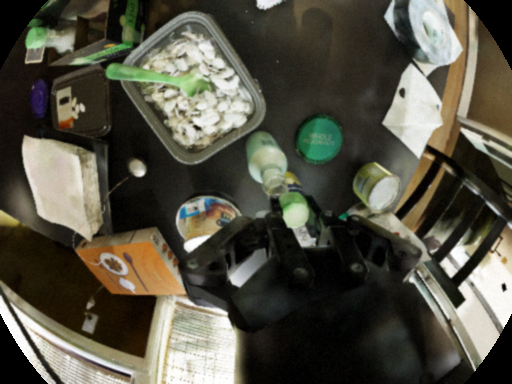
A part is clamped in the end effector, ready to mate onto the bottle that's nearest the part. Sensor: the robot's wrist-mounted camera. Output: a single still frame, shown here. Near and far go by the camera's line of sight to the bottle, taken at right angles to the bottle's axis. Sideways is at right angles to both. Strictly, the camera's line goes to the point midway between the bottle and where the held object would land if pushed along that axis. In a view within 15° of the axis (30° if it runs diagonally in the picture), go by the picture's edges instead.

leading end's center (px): [291, 204]
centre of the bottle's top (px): [278, 193]
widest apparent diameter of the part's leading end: 29 px
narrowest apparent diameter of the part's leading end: 25 px
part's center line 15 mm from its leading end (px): [294, 213]
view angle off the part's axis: 29.7 degrees
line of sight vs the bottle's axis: 32.3 degrees
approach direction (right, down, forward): [-0.08, -0.50, 0.86]
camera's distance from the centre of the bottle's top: 17.8 cm
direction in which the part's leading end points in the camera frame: [-0.01, -0.41, 0.91]
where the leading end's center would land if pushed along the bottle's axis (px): [287, 195]
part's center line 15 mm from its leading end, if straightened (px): [295, 215]

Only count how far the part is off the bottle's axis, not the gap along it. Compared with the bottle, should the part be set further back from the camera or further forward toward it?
Further forward

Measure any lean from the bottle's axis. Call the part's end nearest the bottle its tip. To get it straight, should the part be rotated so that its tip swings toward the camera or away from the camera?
Toward the camera

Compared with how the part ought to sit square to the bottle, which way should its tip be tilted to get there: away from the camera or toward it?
Toward it

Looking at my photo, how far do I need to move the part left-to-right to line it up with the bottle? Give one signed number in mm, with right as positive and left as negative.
-7.0 mm

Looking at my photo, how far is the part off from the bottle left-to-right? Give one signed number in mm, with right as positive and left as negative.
+7.0 mm
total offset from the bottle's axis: 9.3 mm
